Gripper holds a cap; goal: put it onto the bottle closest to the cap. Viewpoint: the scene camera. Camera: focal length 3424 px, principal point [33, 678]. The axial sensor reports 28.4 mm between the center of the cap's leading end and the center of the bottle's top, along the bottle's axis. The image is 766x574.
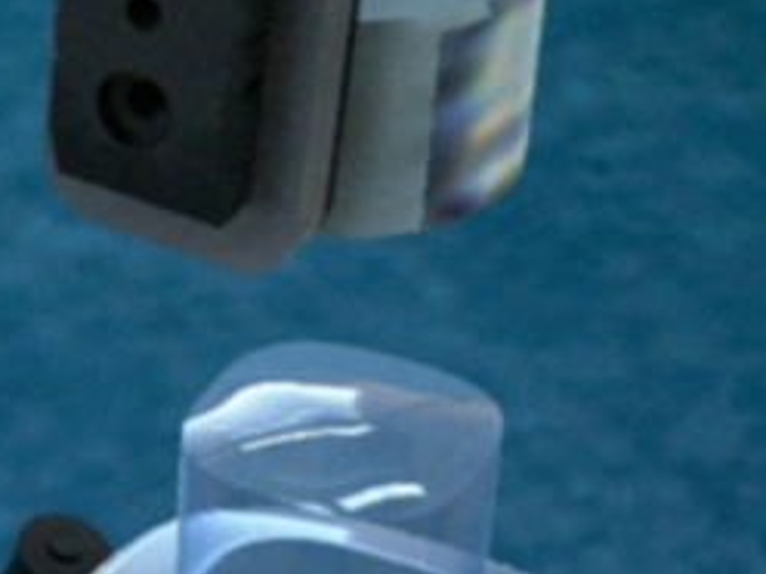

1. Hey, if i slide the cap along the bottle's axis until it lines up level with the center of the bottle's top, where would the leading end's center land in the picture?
[295, 424]

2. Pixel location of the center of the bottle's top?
[342, 425]

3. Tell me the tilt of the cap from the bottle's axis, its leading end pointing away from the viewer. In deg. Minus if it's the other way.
-1

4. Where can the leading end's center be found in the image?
[313, 137]

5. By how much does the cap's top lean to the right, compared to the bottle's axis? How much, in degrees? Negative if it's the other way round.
0

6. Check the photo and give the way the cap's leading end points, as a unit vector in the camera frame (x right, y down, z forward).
[-0.01, 0.80, 0.60]

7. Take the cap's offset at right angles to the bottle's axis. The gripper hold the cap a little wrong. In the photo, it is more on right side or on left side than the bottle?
Left side
